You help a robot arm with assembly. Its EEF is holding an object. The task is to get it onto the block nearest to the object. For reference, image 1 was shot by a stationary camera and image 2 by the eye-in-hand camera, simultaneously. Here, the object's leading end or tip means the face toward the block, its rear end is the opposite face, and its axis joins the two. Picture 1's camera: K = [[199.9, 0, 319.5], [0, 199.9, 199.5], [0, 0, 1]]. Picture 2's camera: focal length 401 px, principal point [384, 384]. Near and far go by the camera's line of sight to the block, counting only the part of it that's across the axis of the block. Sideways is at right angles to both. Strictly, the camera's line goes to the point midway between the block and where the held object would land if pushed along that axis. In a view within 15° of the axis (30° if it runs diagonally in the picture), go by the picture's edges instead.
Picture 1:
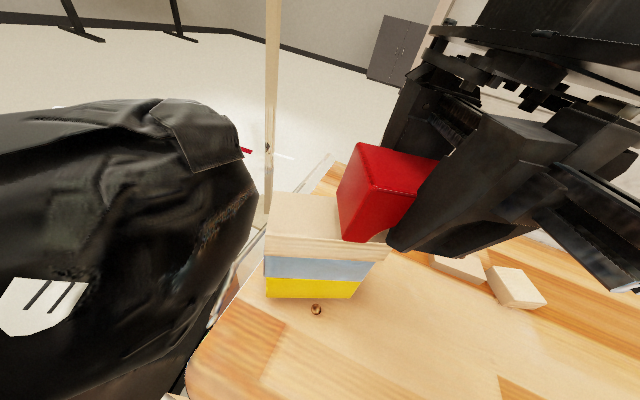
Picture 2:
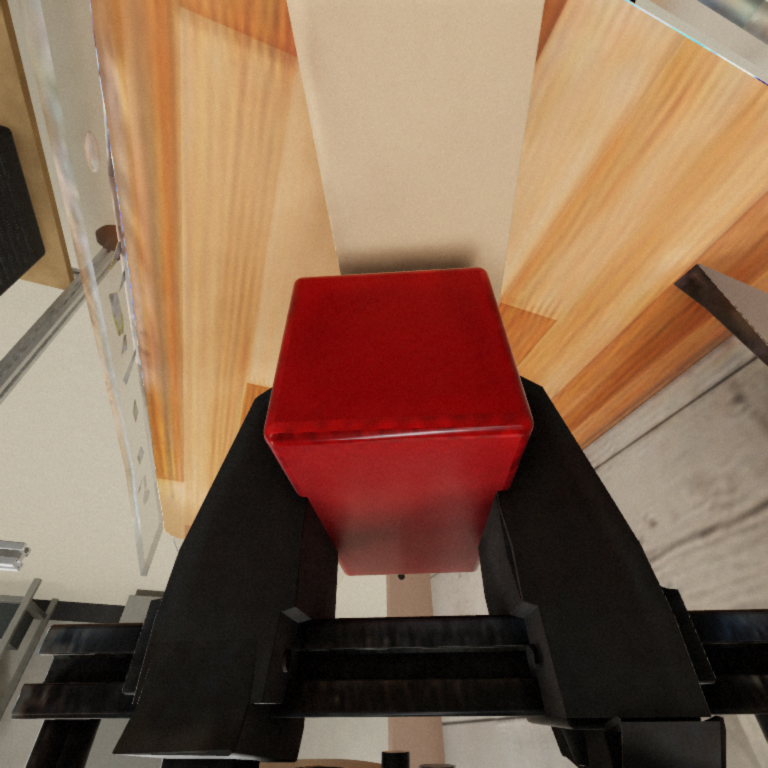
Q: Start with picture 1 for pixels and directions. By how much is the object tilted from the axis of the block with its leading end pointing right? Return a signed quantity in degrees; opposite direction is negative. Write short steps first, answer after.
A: Leading end at [397, 223]
10 mm back along its center line: [408, 209]
If it were straight, that would be at [407, 209]
The difference has a component of 1.3 px right
At about 2.37 px/mm, that's 1.3 / 2.37 = 0.5 mm
Its rear end leans asin(0.5 / 10) = 3° that way, so its leading end points left
So: -3

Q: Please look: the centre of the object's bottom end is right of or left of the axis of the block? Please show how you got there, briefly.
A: Leading end at [397, 223], block at [331, 215]
Gap along the axis ≈ 5.1 mm
Pushed straight on, it lands at [392, 230]
Its miss has a component of 61.2 px right
Scale that way ≈ 2.07 px/mm
Offset = 61.2 / 2.07 = 29.6 mm
So: right

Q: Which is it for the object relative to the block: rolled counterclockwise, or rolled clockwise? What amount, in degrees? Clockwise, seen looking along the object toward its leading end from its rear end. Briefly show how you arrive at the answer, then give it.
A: Across its leading end, its midline runs from [337, 214] to [450, 231]
Matched to the block, that would run from [337, 215] to [449, 230]
So it's rolled about 1° clockwise
So: 1° clockwise

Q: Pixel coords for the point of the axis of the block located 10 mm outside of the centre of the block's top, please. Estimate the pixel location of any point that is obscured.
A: [336, 201]

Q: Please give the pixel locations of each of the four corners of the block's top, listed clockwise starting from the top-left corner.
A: [272, 189], [379, 201], [396, 244], [264, 234]

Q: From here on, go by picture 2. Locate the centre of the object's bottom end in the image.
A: [398, 389]

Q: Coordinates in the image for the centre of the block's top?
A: [421, 237]

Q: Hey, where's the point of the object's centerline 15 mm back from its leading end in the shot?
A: [401, 451]

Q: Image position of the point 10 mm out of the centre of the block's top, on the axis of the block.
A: [426, 271]

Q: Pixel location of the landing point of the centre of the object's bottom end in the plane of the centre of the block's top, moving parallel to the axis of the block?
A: [398, 372]
